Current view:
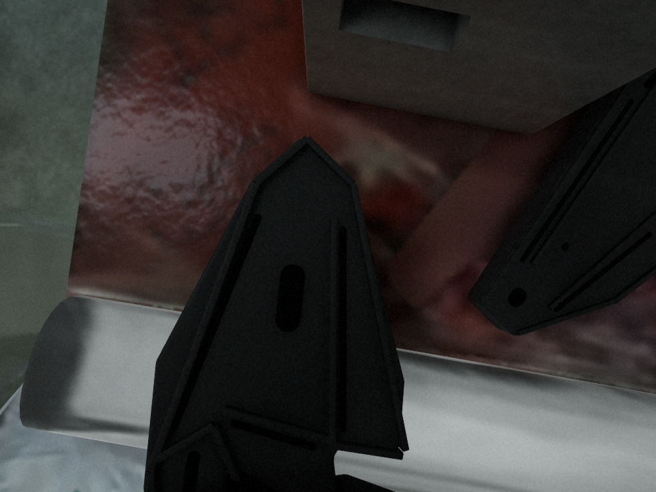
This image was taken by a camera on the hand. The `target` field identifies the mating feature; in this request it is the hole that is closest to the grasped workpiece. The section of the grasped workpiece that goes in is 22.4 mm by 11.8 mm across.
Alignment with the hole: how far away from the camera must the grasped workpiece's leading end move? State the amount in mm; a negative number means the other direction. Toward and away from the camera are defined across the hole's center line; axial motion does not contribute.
-1.6
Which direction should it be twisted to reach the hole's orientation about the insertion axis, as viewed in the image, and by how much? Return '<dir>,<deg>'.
counterclockwise,10
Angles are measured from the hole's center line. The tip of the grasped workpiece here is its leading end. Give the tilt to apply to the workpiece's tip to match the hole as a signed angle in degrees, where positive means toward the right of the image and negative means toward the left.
+6°
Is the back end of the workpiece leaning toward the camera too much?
Yes
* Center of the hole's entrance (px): (400, 24)
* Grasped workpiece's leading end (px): (304, 144)
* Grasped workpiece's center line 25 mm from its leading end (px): (293, 275)
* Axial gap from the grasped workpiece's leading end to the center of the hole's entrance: 25.1 mm
